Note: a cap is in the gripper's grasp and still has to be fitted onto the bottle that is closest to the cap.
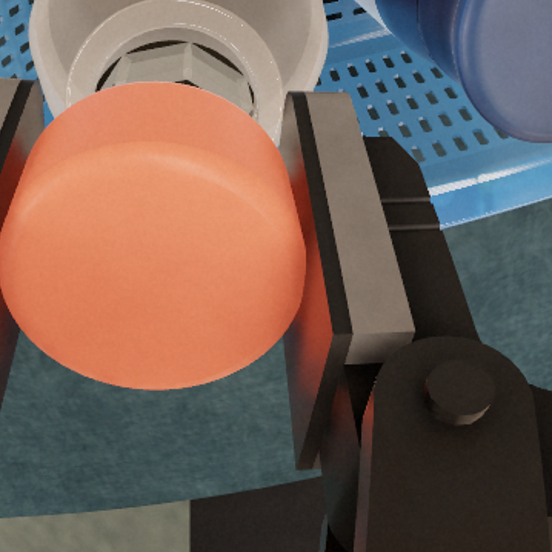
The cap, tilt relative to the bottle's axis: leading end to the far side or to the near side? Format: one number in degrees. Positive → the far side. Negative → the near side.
-6

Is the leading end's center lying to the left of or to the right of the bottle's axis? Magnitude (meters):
0.0015 m left

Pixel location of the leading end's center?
(155, 197)

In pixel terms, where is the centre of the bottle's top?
(171, 159)

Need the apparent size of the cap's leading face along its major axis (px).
262

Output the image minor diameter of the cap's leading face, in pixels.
221

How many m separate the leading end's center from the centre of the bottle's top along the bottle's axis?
0.0113 m

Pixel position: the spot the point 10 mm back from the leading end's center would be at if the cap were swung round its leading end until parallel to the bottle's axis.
(152, 239)

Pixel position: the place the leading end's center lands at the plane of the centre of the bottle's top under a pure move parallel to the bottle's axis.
(159, 158)

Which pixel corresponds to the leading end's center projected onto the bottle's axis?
(169, 197)

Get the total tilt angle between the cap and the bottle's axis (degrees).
6
